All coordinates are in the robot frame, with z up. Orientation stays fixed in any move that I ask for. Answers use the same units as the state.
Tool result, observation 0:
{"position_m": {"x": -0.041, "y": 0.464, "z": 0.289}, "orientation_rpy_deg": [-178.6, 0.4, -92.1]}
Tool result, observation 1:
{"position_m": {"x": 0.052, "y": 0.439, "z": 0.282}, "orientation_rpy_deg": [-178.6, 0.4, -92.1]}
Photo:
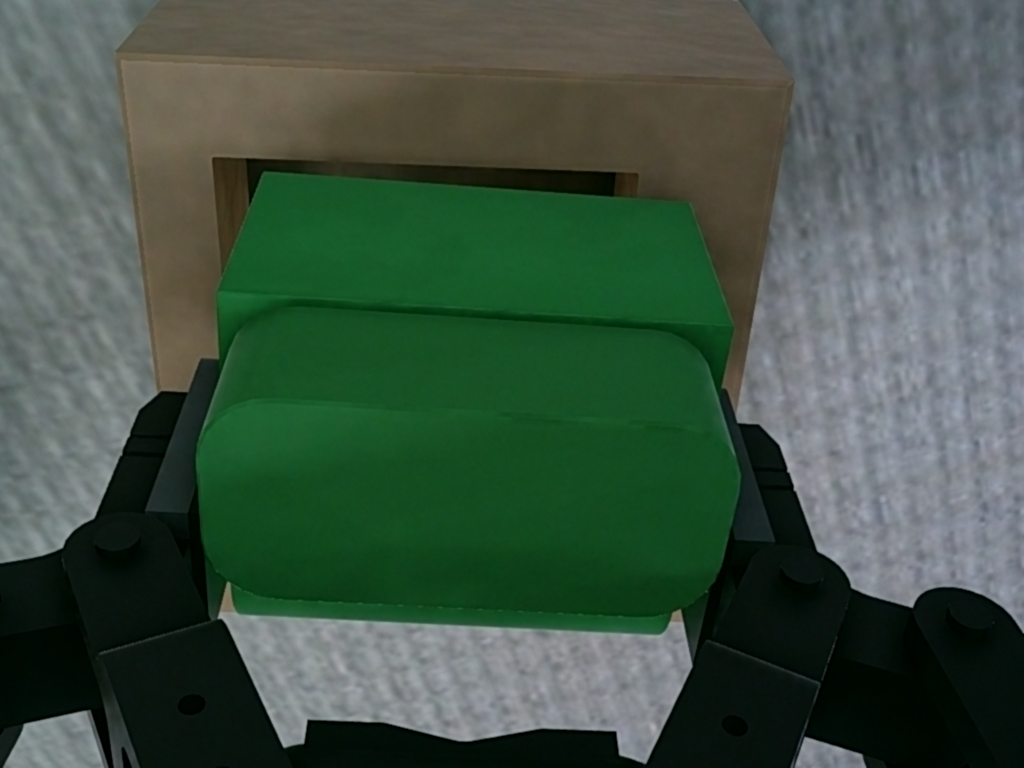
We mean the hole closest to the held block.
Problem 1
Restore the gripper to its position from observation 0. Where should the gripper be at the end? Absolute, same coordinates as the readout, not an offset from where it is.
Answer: {"x": -0.041, "y": 0.464, "z": 0.289}
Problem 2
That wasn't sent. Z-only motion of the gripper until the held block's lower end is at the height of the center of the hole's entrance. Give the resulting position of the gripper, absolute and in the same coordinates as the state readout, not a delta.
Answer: {"x": 0.052, "y": 0.439, "z": 0.269}
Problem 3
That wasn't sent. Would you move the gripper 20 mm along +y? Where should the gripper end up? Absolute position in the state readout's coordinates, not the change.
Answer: {"x": 0.052, "y": 0.459, "z": 0.282}
